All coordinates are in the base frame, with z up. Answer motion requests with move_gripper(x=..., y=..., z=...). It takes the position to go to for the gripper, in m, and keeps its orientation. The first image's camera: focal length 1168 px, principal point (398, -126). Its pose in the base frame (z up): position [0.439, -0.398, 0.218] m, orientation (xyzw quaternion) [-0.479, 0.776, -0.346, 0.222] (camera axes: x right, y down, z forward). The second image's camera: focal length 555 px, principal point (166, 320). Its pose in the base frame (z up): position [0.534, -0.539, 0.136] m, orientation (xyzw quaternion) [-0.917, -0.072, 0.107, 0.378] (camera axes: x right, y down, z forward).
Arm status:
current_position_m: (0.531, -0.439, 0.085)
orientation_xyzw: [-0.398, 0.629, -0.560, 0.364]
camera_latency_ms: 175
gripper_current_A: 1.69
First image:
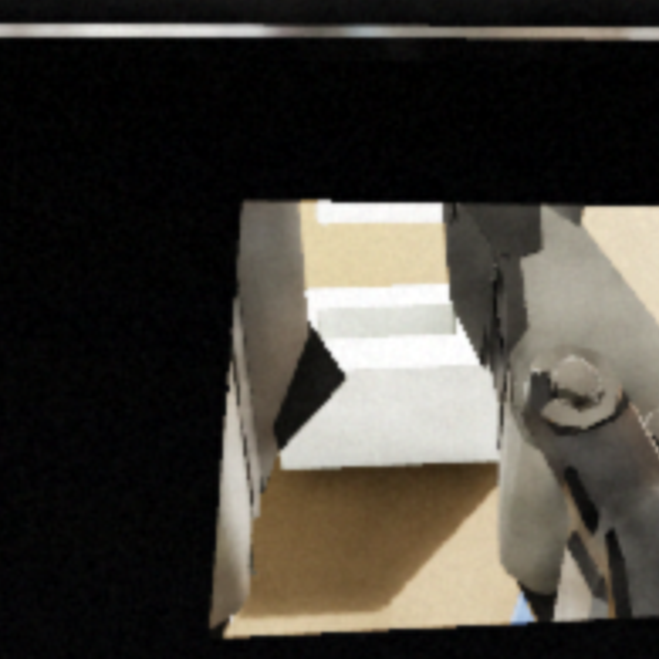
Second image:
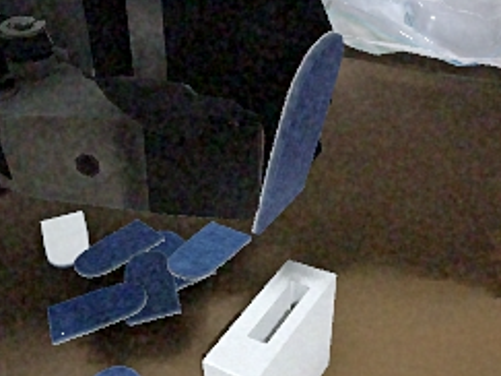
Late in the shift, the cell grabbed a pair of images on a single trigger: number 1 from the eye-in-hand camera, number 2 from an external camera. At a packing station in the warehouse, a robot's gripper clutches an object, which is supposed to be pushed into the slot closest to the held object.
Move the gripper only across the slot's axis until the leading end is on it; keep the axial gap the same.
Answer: move_gripper(x=0.531, y=-0.439, z=0.085)
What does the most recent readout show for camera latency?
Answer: 175 ms
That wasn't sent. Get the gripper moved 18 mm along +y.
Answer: move_gripper(x=0.531, y=-0.421, z=0.085)
